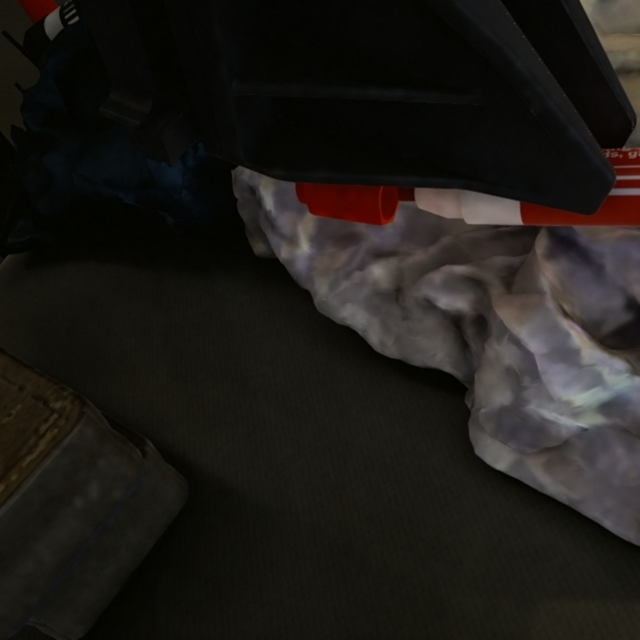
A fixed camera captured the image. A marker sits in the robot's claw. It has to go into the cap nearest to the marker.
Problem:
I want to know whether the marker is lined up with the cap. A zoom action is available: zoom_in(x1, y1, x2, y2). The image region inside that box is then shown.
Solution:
zoom_in(360, 130, 470, 240)
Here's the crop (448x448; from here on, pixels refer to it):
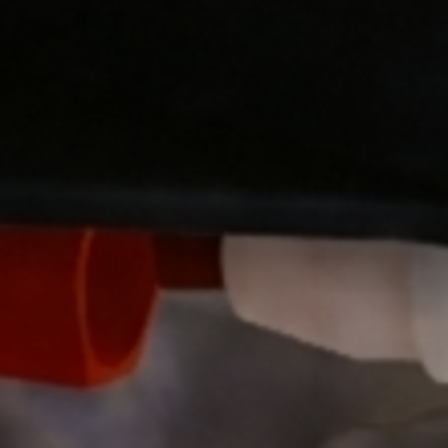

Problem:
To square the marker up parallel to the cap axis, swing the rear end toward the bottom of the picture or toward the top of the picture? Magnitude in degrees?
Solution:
6° down

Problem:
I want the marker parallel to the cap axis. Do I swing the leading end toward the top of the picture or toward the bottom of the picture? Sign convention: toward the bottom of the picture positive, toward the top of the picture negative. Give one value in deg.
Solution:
-6

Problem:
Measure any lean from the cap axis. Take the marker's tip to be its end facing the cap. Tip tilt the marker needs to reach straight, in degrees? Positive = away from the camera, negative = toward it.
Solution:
-4°

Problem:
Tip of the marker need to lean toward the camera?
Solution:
Yes

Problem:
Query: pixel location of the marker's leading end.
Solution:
[159, 249]

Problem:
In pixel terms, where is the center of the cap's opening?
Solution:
[124, 260]

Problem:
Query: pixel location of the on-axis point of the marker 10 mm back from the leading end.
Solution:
[306, 247]

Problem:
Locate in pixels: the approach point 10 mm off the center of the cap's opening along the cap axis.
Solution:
[268, 277]

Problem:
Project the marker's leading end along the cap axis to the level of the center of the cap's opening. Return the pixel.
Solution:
[119, 245]

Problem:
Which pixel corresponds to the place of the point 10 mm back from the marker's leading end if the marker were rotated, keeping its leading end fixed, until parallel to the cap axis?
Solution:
[307, 265]

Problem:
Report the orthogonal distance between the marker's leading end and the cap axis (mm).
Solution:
1.6

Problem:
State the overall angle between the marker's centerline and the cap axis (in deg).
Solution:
7
